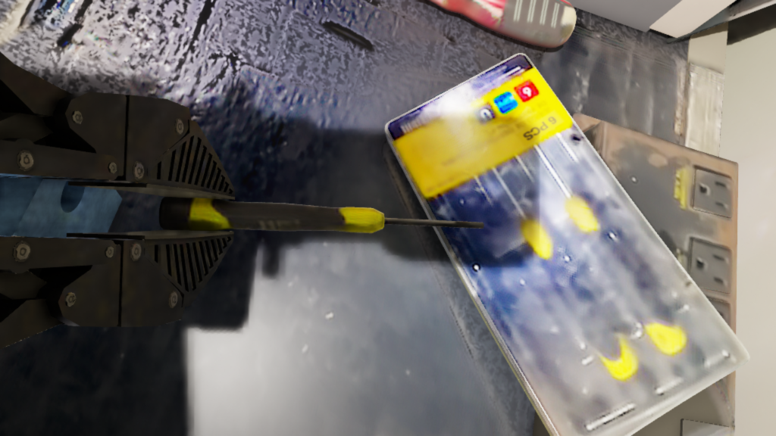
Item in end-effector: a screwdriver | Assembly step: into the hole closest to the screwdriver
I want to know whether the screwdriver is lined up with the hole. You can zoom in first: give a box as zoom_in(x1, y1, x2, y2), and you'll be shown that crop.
zoom_in(20, 50, 300, 330)
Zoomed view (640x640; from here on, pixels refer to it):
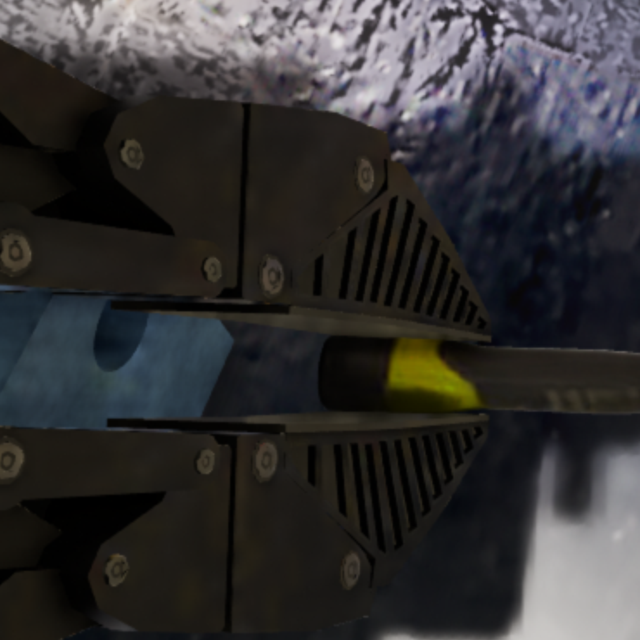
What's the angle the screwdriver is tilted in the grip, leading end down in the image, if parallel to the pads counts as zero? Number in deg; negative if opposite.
0
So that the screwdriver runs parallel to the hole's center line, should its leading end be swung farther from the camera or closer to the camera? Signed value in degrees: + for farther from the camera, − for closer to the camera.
-1
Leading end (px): [329, 372]
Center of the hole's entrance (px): [122, 324]
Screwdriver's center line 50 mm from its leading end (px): [601, 383]
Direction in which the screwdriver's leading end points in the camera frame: [-0.99, -0.04, -0.16]
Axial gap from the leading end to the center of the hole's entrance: 36 mm
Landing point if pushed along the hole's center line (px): [122, 322]
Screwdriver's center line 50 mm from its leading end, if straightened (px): [593, 436]
